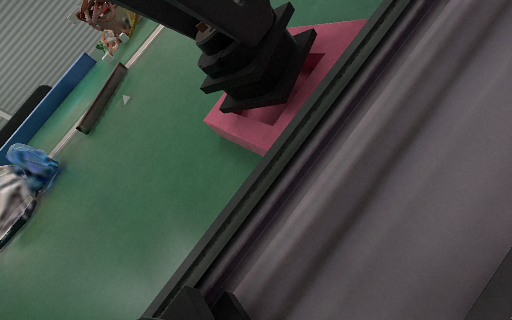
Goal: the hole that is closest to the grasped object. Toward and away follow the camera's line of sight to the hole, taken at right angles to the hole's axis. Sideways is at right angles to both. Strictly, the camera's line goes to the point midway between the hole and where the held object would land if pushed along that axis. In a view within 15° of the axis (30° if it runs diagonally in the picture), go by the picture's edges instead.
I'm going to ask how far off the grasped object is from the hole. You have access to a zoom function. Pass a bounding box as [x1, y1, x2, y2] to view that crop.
[180, 0, 390, 210]
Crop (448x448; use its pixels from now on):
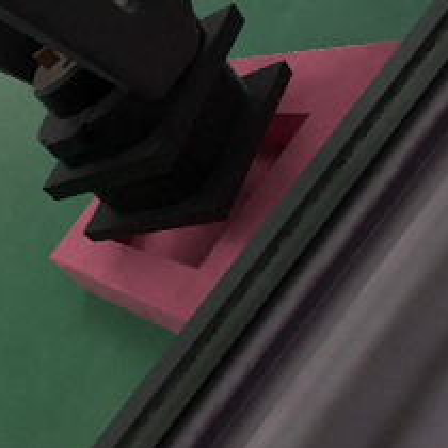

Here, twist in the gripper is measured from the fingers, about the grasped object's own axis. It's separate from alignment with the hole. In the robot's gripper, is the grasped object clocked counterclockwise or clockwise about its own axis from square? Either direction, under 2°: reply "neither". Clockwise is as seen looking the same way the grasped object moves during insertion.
Counterclockwise

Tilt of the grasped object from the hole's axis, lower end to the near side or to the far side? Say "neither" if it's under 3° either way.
neither

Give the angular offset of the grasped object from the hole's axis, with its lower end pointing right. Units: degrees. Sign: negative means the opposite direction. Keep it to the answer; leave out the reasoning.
+1

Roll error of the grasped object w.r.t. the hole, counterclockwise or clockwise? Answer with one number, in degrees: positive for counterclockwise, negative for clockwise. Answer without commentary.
+17

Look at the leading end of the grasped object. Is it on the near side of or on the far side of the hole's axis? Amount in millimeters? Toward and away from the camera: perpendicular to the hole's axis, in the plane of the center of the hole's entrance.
Near side, 3 mm

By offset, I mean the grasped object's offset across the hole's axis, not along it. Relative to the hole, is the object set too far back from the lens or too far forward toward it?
Too far forward toward the lens, 3 mm.
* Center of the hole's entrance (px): [191, 180]
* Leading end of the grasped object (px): [186, 163]
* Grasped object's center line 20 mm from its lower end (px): [130, 98]
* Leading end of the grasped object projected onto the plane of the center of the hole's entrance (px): [201, 181]
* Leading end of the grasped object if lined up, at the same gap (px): [176, 162]
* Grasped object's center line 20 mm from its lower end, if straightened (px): [133, 97]
